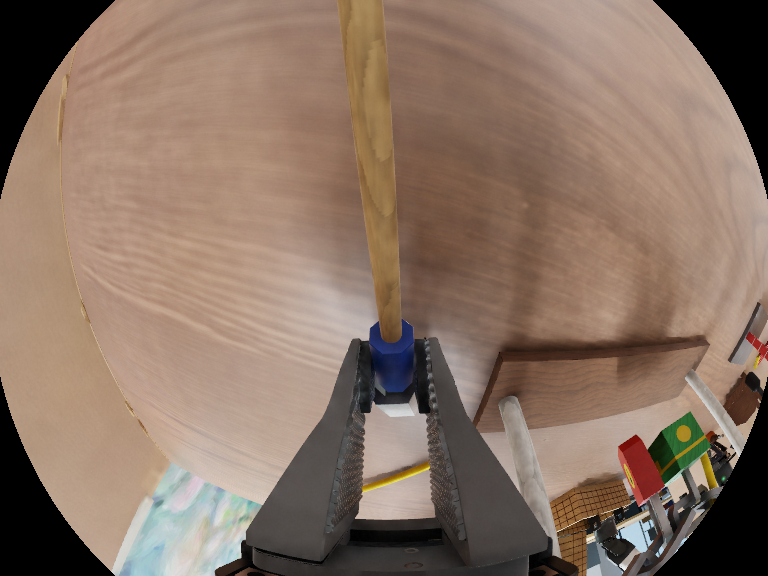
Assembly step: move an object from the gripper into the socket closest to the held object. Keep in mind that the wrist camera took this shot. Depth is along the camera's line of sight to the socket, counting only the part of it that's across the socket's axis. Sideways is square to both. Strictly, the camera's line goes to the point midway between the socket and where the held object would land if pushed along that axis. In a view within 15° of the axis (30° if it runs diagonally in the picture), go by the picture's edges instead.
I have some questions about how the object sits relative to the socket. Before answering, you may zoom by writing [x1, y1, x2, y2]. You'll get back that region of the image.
[350, 310, 450, 410]
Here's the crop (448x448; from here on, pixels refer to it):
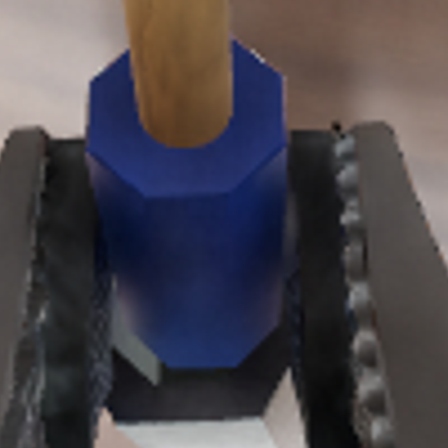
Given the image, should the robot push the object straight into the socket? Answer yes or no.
No. Swing the object's rear end 9 degrees to the left and 5 degrees nearer to the camera, pivoting on its leading end. Shift the object 1.6 mm to the left and 1.1 mm further from the camera. Then slide it straight in.
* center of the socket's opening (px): (186, 304)
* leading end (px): (202, 300)
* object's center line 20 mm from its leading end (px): (194, 207)
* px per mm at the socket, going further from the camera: 9.3
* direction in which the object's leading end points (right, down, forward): [0.07, 0.67, 0.74]
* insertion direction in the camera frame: [0.17, 0.55, 0.82]
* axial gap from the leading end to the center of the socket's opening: 2.3 mm
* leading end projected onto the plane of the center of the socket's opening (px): (205, 306)
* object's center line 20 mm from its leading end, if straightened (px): (171, 239)
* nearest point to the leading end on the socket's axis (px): (183, 298)
